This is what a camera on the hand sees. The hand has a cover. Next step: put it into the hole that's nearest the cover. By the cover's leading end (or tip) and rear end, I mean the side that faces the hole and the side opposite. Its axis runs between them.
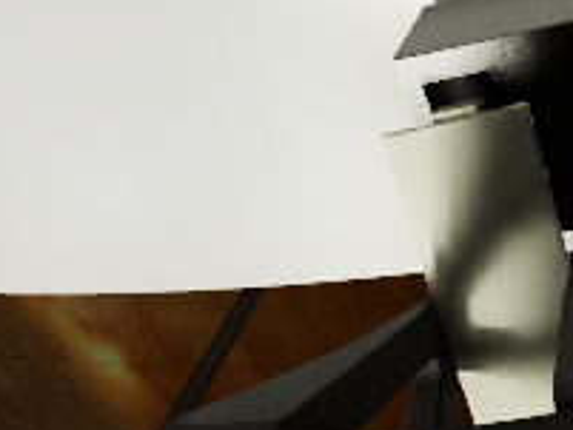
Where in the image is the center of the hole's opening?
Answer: (462,98)

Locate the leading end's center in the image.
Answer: (462,109)

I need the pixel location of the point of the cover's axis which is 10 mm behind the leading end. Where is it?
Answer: (456,123)

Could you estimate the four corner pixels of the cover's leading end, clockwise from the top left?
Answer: (438,106), (482,96), (487,112), (443,122)

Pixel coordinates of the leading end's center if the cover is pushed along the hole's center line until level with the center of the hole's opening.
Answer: (463,107)

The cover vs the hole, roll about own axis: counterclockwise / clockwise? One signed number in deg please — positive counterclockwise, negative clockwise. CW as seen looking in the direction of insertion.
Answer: -1

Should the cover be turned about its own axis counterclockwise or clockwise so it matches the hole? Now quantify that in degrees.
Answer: counterclockwise, 1°

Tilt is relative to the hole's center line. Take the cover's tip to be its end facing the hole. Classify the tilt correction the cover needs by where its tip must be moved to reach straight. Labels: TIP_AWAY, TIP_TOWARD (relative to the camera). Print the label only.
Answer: TIP_TOWARD

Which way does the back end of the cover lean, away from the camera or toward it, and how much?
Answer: Toward the camera, 13 degrees.

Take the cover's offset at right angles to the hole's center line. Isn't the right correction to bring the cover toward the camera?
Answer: Yes

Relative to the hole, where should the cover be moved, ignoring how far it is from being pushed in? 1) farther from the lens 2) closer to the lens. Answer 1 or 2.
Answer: 2
